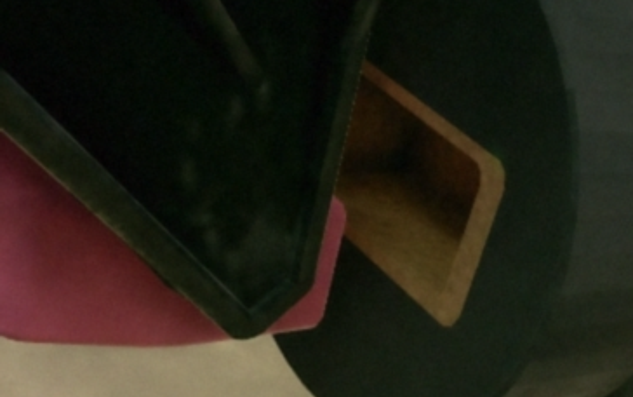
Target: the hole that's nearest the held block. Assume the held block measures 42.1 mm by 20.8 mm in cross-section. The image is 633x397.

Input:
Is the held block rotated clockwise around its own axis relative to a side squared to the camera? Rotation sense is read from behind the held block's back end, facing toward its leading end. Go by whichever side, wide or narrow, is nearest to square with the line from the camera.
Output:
yes
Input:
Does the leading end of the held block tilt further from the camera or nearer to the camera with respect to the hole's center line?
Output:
nearer
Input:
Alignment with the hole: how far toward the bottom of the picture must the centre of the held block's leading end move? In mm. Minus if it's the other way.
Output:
-5.2
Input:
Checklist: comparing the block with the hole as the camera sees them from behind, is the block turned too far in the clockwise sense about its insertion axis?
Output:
No
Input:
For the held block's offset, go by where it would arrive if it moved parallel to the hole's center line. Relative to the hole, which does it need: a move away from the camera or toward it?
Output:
toward
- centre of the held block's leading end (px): (265, 203)
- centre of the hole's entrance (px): (377, 167)
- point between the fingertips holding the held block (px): (233, 183)
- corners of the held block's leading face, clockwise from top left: (211, 85), (353, 205), (323, 331), (191, 201)
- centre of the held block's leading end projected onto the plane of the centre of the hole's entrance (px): (324, 202)
